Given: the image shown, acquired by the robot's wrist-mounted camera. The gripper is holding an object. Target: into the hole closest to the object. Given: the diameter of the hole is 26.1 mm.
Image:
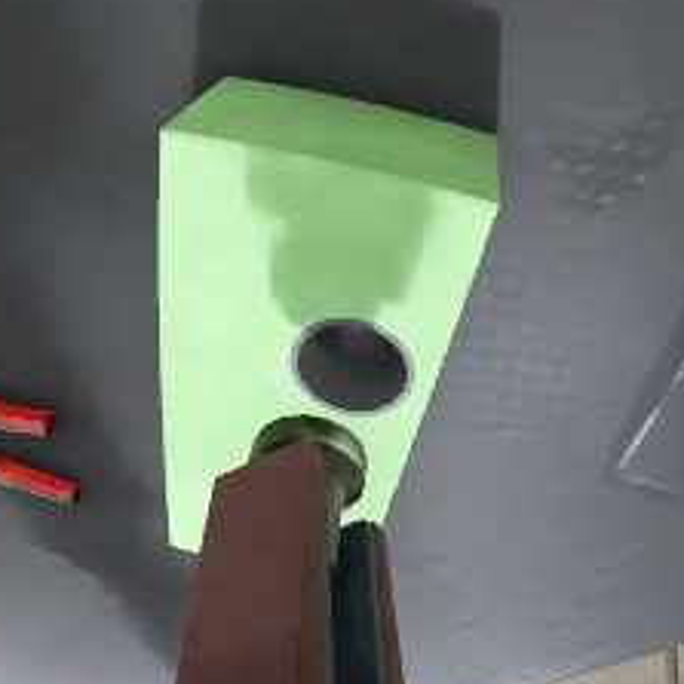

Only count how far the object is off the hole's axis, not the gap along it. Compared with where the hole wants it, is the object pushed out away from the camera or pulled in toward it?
Pushed out
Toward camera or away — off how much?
1.7 mm away from the camera.
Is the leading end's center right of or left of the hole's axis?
Left
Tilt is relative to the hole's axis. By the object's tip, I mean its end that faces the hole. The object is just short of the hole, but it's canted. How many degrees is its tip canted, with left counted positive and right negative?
+5°
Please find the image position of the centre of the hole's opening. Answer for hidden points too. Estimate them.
[351, 369]
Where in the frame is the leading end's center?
[309, 457]
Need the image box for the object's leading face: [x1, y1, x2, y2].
[251, 414, 367, 494]
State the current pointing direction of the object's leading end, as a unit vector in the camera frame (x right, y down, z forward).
[0.08, -0.74, 0.67]
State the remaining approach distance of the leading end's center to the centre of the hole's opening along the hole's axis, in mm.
27.8 mm
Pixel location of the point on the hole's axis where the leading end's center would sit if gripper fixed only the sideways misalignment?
[328, 456]
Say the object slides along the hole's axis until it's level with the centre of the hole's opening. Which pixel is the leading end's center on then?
[334, 370]
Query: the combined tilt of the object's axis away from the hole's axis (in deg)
5 degrees
